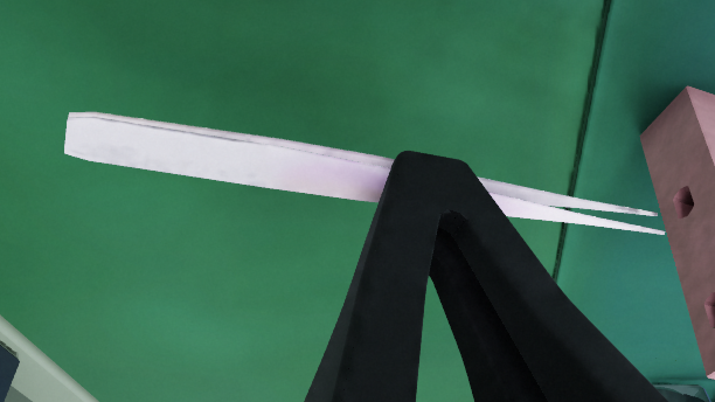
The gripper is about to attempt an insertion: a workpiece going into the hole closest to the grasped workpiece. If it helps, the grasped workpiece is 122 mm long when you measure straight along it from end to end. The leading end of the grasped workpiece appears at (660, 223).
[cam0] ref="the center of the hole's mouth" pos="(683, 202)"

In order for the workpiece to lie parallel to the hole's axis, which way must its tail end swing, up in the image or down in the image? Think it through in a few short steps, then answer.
Leading end at (660, 223)
50 mm back along its center line: (467, 194)
If it were straight, that would be at (463, 171)
The difference has a component of 19.5 px down in the image
At about 4.89 px/mm, that's 19.5 / 4.89 = 4.0 mm
Its tail end leans asin(4.0 / 50) = 5° that way, so its leading end points up in the image
Final answer: up
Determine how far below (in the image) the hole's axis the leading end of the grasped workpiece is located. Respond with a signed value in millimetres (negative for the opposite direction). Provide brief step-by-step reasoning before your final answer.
Leading end at (660, 223), hole at (683, 202)
Gap along the axis ≈ 6.6 mm
Pushed straight in, it lands at (683, 229)
Its miss has a component of 26.1 px down in the image
Scale that way ≈ 4.25 px/mm
Offset = 26.1 / 4.25 = 6.1 mm
Final answer: 6.1
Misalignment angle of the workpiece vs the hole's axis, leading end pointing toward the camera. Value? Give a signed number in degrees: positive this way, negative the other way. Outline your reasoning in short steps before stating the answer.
Leading end at (660, 223)
50 mm back along its center line: (467, 194)
If it were straight, that would be at (463, 171)
The difference has a component of 8.3 px toward the camera
At about 1.73 px/mm, that's 8.3 / 1.73 = 4.8 mm
Its tail end leans asin(4.8 / 50) = 6° that way, so its leading end points away from the camera
Final answer: -6
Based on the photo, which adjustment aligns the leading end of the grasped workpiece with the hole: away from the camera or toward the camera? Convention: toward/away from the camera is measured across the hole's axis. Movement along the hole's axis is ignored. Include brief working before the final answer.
Leading end at (660, 223), hole at (683, 202)
Gap along the axis ≈ 6.6 mm
Pushed straight in, it lands at (683, 229)
Its miss has a component of 6.5 px toward the camera
Scale that way ≈ 2.75 px/mm
Offset = 6.5 / 2.75 = 2.4 mm
Final answer: away
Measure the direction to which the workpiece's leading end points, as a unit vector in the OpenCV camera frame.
[0.89, 0.18, 0.41]
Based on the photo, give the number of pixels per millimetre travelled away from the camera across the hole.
2.7
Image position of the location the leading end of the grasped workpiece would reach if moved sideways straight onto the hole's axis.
(660, 196)
